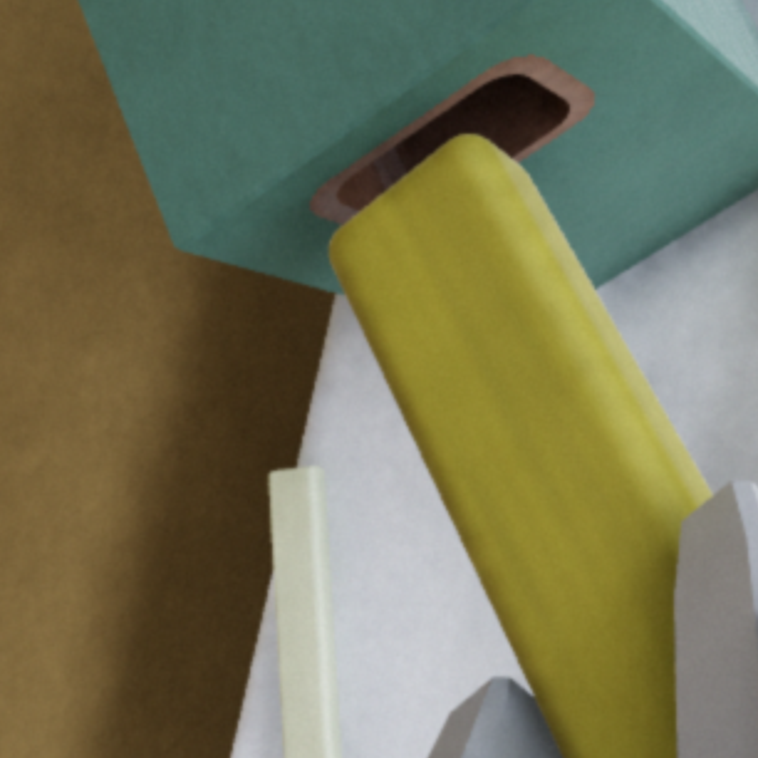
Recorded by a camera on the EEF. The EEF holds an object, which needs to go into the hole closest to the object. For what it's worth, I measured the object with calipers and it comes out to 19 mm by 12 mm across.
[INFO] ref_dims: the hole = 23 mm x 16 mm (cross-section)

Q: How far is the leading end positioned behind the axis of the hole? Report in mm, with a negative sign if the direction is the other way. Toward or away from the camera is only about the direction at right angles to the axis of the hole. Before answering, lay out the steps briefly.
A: Leading end at (419, 198), hole at (454, 152)
Gap along the axis ≈ 6.0 mm
Pushed straight in, it lands at (395, 145)
Its miss has a component of 30.9 px toward the viewer
Scale that way ≈ 4.7 px/mm
Offset = 30.9 / 4.7 = 6.6 mm
Answer: -6.6

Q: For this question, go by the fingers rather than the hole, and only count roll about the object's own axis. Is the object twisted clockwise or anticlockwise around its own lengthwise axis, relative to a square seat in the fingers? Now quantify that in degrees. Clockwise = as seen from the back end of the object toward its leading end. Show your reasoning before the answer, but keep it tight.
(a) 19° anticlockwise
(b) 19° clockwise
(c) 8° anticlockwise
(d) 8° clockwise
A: Across its leading end, its midline runs from (347, 255) to (494, 139)
Square in the fingers, that would run from (355, 259) to (486, 134)
So it's rolled about 8° clockwise
Answer: d

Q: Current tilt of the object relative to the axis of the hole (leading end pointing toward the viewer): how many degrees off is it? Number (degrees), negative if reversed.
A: -11

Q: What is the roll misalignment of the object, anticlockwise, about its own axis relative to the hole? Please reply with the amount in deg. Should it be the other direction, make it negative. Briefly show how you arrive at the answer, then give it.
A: Across its leading end, its midline runs from (347, 255) to (494, 139)
Matched to the hole, that would run from (349, 257) to (492, 137)
So it's rolled about 2° clockwise
Answer: -2

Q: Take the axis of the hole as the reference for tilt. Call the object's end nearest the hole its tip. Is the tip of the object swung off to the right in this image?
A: No.
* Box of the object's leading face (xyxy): [312, 114, 523, 274]
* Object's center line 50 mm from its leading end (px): (659, 658)
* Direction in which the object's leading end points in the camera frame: [-0.41, -0.78, 0.48]
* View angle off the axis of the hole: 64°
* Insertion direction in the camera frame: [-0.40, -0.87, 0.30]
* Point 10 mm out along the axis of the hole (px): (494, 237)
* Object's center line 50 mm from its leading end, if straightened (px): (643, 692)
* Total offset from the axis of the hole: 8.2 mm
